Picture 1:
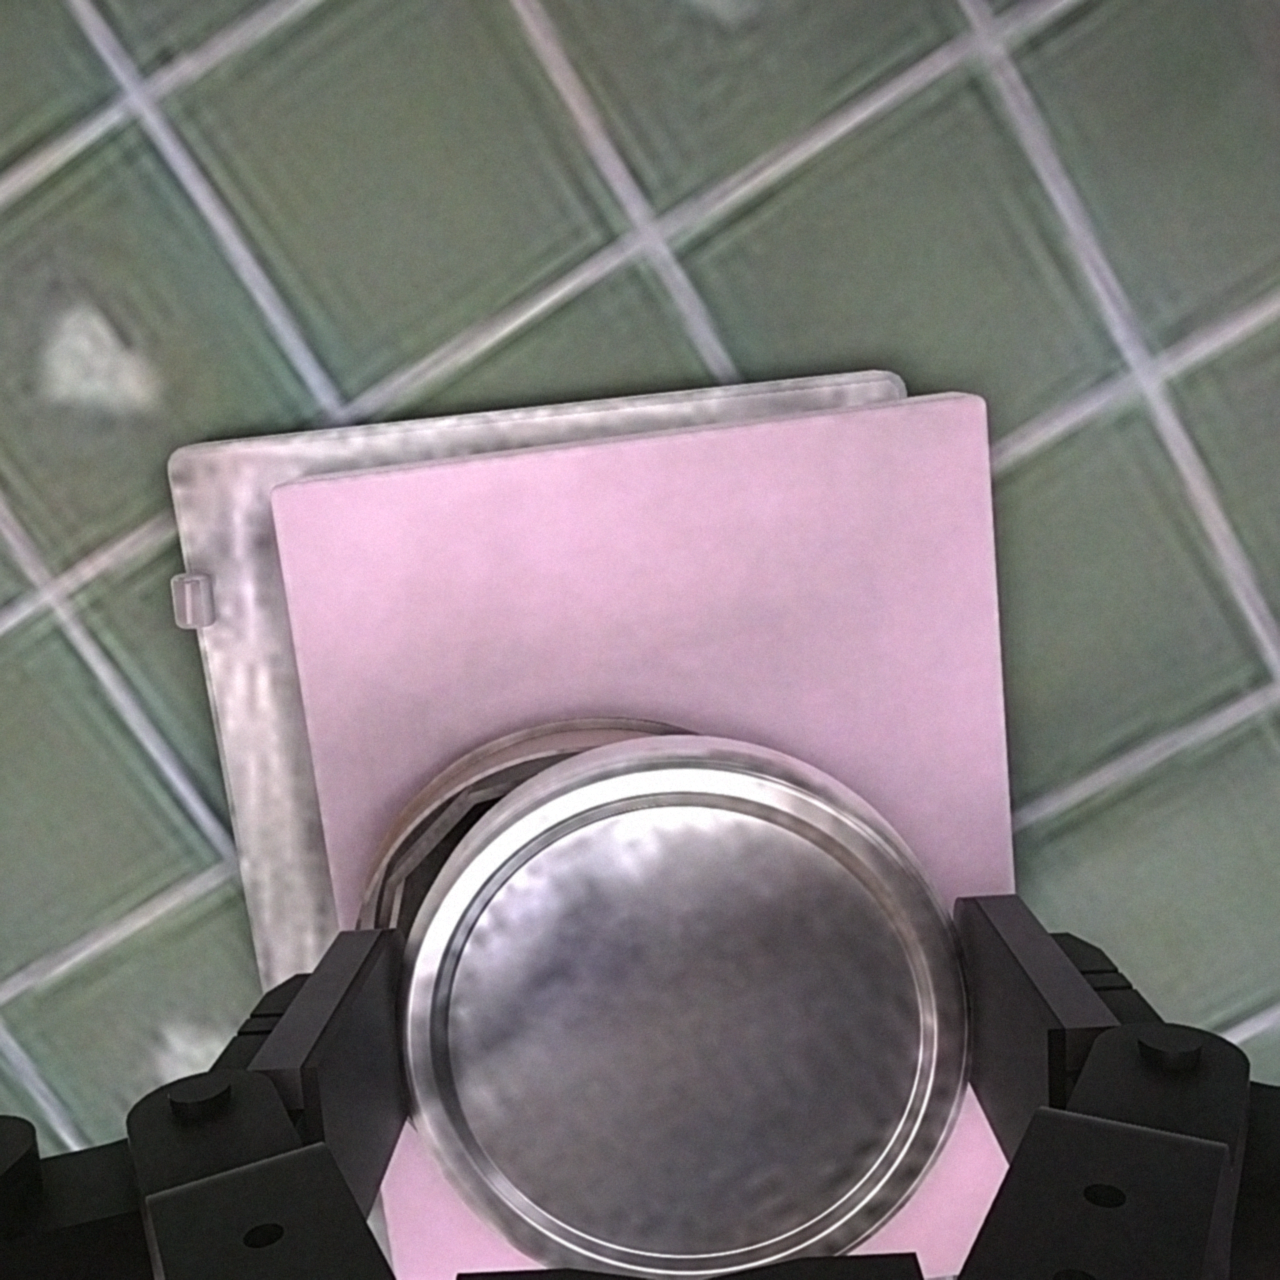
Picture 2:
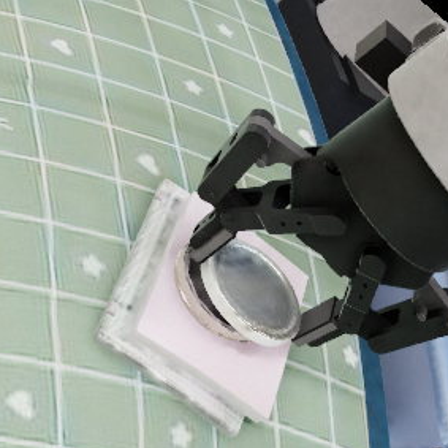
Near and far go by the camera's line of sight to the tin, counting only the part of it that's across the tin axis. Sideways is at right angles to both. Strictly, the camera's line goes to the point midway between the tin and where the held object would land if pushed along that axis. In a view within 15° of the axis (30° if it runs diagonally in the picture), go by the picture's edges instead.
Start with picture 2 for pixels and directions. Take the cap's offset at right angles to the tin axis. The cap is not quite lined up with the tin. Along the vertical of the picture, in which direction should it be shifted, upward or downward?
Upward

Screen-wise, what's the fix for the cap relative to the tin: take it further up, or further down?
Take it further up on the screen.

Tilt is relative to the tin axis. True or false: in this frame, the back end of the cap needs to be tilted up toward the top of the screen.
False

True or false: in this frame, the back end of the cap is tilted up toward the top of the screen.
True

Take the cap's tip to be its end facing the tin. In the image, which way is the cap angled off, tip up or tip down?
Tip down

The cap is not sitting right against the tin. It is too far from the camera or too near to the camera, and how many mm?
Too far from the camera, by 3.6 mm.

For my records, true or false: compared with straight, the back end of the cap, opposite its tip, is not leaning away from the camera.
False

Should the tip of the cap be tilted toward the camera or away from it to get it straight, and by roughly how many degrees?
Away from the camera, 6°

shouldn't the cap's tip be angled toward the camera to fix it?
no
